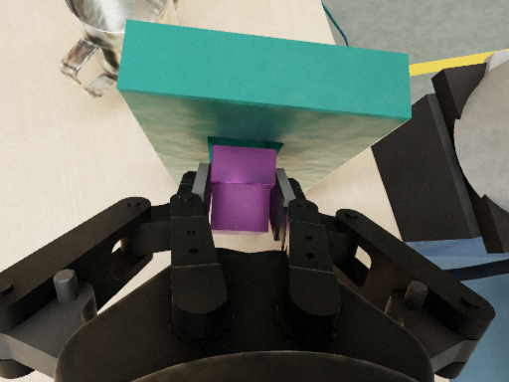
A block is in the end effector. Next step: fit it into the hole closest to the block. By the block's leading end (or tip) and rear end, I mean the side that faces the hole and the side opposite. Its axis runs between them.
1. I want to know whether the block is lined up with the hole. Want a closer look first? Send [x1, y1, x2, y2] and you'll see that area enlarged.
[130, 70, 300, 240]
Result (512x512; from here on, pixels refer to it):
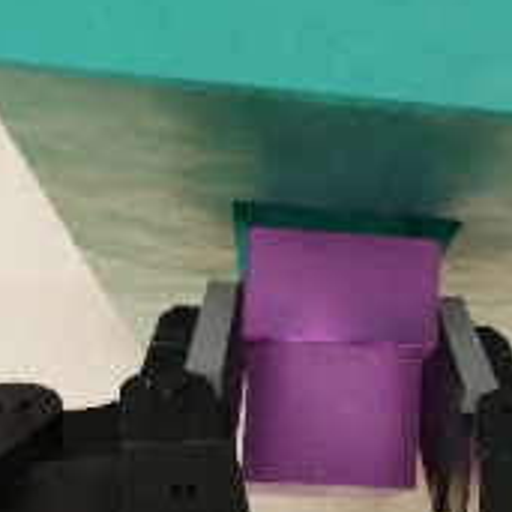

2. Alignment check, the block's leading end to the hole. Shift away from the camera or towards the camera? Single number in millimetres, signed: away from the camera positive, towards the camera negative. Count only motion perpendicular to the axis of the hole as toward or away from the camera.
-2.8

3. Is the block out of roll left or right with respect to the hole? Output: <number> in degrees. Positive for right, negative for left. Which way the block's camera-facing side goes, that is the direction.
0

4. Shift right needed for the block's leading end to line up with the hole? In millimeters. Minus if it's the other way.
0.2

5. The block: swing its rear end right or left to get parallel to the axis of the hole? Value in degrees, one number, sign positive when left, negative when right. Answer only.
1

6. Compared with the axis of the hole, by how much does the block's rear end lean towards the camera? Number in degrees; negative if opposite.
-1

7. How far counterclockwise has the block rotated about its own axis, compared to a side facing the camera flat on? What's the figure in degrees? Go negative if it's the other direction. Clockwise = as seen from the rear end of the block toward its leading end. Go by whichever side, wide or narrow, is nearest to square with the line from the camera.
-3
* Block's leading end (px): (331, 282)
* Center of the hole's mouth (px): (333, 273)
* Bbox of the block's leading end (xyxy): [247, 225, 441, 323]
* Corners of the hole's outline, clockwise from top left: (231, 199), (464, 220), (401, 323), (240, 310)
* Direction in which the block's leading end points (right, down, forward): [0.04, -0.98, 0.17]
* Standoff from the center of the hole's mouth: 1.0 mm
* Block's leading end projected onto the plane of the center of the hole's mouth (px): (331, 277)
